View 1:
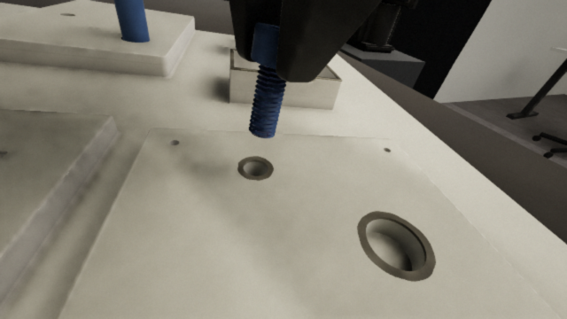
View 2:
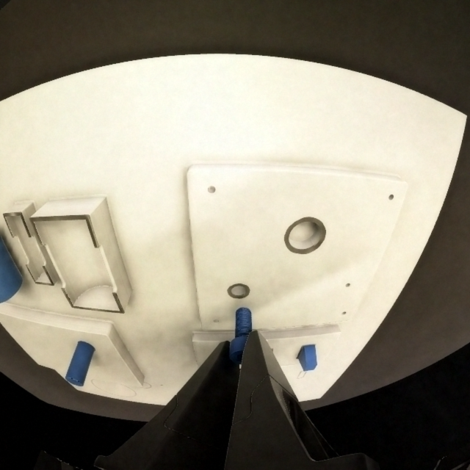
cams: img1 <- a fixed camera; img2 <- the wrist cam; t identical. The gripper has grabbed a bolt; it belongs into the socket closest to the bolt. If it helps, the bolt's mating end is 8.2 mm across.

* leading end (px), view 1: [261, 132]
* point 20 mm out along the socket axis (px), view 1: [261, 117]

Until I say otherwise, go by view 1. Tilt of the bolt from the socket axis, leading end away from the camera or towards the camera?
towards

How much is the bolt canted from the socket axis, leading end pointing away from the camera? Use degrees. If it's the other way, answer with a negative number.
-4
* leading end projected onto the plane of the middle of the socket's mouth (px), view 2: [241, 291]
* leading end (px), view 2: [243, 312]
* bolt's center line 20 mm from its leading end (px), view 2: [243, 343]

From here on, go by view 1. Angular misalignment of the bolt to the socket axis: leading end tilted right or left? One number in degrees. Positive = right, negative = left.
-4

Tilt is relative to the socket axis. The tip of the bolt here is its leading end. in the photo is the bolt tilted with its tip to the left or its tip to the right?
left
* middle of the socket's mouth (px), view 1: [255, 167]

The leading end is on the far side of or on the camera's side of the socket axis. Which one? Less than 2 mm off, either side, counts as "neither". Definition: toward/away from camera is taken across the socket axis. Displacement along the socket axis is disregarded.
neither

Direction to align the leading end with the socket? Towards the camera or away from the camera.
away
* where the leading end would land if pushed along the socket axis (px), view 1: [256, 170]
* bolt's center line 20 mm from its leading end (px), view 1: [274, 64]
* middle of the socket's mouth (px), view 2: [238, 291]
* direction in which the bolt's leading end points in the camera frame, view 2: [0.02, -0.49, 0.87]
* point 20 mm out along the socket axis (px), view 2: [240, 319]
